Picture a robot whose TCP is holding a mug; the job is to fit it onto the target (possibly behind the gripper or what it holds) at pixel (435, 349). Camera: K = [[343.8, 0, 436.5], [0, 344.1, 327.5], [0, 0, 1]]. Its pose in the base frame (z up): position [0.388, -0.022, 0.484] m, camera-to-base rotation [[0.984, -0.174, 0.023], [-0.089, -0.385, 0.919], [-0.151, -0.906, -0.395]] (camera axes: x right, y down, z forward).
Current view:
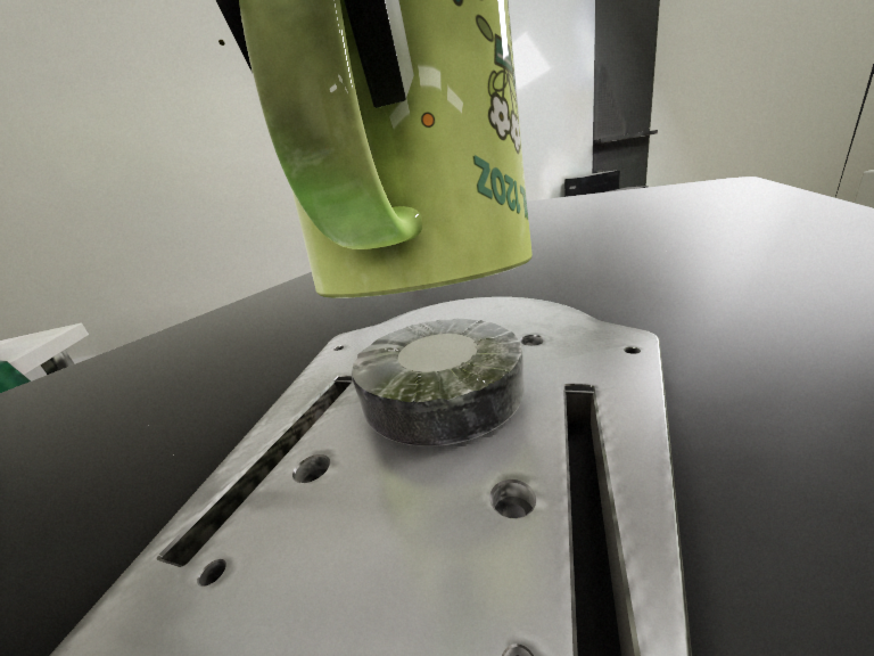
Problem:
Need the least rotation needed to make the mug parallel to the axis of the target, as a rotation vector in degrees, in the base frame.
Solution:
[8, 0, 0]
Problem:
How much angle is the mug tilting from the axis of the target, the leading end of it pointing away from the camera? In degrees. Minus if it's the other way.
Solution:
-7.7
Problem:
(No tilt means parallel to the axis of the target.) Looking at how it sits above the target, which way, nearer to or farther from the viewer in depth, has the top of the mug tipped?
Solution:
Away from the viewer
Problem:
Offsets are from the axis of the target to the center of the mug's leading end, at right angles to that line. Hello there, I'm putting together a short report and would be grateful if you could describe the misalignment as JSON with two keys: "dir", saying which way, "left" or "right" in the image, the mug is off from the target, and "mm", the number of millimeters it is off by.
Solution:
{"dir": "right", "mm": 0.9}
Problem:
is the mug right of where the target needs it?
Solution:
yes
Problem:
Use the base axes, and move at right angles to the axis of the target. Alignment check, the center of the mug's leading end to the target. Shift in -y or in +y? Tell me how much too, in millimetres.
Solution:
8.4 mm -y
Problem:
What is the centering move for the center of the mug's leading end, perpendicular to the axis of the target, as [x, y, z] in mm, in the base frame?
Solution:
[-1.0, -8.4, 0.0]
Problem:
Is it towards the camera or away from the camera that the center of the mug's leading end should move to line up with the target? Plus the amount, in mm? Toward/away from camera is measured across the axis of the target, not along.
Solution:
8.4 mm towards
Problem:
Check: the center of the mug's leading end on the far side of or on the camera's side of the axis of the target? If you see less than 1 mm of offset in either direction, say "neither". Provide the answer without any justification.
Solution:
far side
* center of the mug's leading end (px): [424, 273]
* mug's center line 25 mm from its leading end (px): [413, 210]
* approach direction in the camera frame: [0.15, 0.91, 0.39]
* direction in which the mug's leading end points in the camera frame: [0.16, 0.95, 0.27]
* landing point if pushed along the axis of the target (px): [436, 340]
